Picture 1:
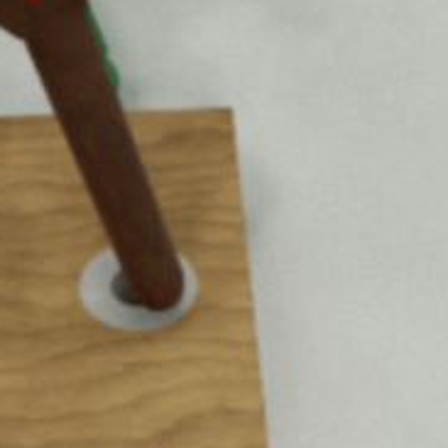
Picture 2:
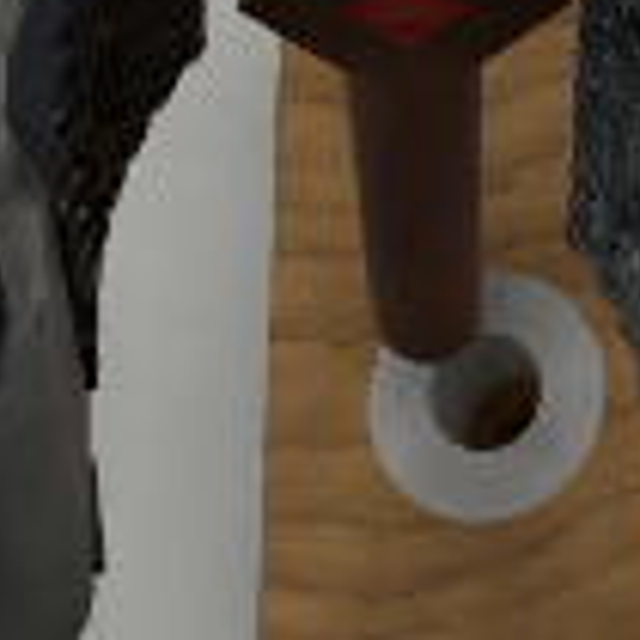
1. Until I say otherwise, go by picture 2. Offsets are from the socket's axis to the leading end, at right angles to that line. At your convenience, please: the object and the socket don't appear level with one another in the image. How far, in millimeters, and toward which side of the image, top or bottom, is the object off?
Toward the top, 6.2 mm
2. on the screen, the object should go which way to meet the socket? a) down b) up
a
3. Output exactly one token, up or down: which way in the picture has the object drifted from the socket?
up
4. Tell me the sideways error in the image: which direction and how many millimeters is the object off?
Left, 4.8 mm
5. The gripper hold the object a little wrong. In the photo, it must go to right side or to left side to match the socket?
Right side
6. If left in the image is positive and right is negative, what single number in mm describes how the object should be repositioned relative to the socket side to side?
-4.8 mm
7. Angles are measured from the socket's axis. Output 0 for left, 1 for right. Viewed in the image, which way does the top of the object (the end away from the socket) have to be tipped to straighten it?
0
